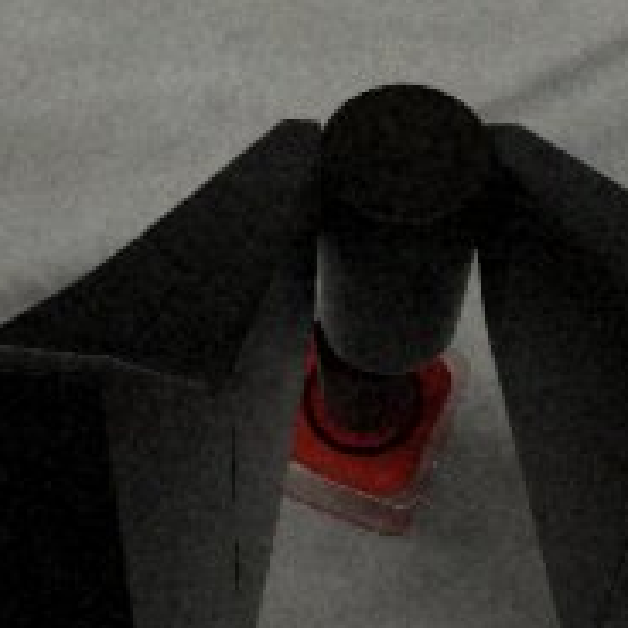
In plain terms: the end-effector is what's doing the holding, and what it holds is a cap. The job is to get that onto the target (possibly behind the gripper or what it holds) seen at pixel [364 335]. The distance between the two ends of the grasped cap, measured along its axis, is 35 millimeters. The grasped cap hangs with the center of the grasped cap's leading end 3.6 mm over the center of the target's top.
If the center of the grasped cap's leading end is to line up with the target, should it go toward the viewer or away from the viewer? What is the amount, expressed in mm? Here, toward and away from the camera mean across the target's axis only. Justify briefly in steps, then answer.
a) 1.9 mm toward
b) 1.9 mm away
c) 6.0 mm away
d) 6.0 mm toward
Bottom at (389, 312), target at (364, 335)
Gap along the axis ≈ 3.6 mm
Pushed straight on, it lands at (388, 322)
Its miss has a component of 14.0 px away from the viewer
Scale that way ≈ 7.46 px/mm
Offset = 14.0 / 7.46 = 1.9 mm
So: a
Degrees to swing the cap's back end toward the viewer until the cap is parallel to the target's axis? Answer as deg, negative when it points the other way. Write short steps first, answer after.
If it were straight, the cap would be seen about 20° from end-on
It's seen about 27° from end-on
Its back end leans 27 - 20 = 7° away from the viewer, so its bottom points toward the viewer
So: 7
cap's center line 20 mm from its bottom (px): (398, 228)
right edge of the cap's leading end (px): (459, 314)
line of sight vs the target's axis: 18 deg
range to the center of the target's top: 13.1 cm
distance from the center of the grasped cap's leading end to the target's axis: 3.5 mm
